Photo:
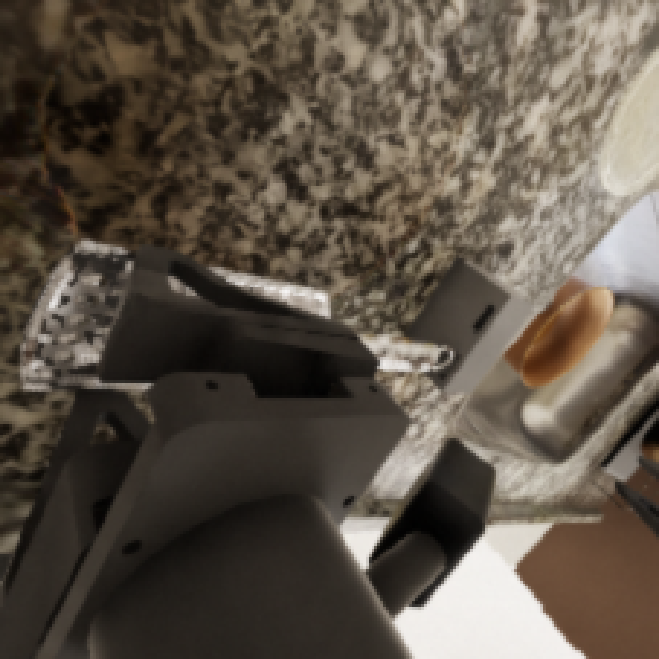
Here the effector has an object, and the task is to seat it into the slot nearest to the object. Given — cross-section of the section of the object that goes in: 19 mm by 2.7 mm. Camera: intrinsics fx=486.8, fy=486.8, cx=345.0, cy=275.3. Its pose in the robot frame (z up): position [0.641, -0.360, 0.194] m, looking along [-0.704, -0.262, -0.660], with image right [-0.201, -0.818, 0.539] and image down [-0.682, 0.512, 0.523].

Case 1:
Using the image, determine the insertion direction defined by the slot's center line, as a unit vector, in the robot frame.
[-0.77, -0.64, 0.00]
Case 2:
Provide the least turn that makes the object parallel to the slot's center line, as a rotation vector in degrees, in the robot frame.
[1, -1, -2]
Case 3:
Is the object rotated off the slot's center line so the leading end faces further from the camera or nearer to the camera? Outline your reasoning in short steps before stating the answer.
If it were straight, the object would be seen about 31° from end-on
It's seen about 33° from end-on
Its rear end leans 33 - 31 = 2° further from the camera, so its leading end points nearer to the camera
Answer: nearer
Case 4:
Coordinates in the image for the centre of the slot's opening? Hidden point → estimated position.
(449, 366)
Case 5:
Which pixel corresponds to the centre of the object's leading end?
(451, 359)
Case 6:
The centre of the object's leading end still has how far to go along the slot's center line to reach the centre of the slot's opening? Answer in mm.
Can't tell exactly at this size: roughly 0 to 30 mm. A closer look would settle it.
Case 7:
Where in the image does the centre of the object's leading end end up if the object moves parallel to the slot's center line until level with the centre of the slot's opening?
(452, 359)
